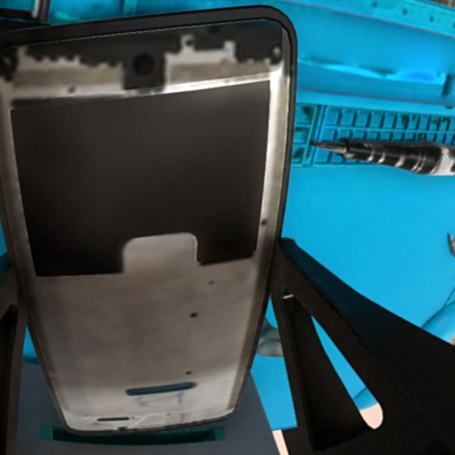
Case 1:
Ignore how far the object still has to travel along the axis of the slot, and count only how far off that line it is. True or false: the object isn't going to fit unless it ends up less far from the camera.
True
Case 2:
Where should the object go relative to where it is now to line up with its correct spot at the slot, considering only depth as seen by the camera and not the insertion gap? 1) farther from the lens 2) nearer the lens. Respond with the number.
2
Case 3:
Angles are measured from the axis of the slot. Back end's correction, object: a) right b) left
a
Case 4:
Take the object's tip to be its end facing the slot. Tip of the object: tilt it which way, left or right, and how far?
9° to the left
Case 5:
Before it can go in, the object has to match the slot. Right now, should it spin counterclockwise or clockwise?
clockwise
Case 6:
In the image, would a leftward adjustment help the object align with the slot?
Yes
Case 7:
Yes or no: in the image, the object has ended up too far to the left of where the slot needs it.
No
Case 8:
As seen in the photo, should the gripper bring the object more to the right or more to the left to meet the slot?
It should bring it more to the left.
